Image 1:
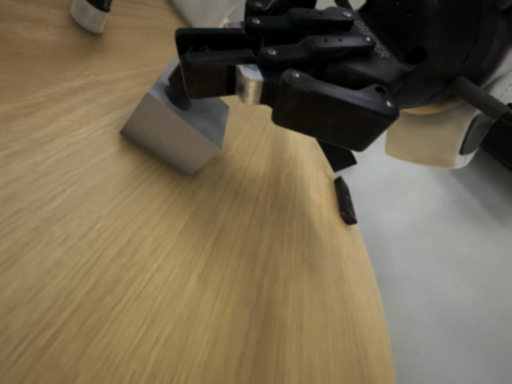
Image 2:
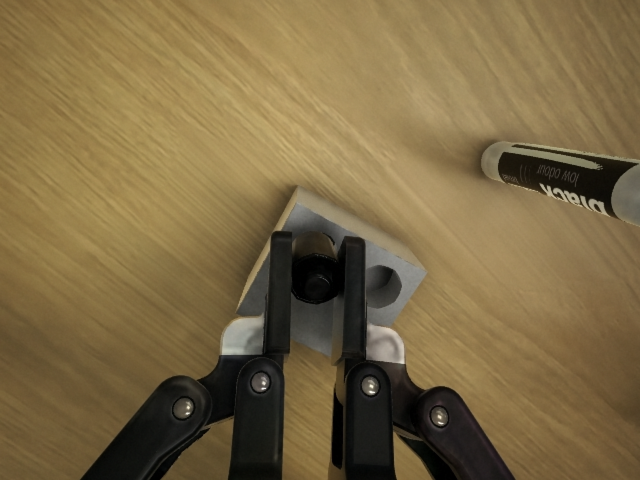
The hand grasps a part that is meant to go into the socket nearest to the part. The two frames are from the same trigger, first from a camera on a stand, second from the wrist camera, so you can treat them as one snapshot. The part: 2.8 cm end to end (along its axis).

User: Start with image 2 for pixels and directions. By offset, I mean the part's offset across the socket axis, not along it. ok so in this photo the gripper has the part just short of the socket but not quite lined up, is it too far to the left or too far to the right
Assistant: too far to the left

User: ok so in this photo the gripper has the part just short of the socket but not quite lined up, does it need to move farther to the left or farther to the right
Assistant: farther to the right

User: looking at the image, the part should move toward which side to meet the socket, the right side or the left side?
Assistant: the right side

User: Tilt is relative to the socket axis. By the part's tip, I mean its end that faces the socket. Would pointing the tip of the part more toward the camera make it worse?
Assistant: Yes

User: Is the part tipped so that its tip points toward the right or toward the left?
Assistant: Its tip points toward the left.

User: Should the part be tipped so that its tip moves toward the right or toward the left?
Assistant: Its tip should move toward the right.

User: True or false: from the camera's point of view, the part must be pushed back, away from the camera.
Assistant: True

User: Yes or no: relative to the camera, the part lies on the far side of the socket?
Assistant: No

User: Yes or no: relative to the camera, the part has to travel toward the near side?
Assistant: No
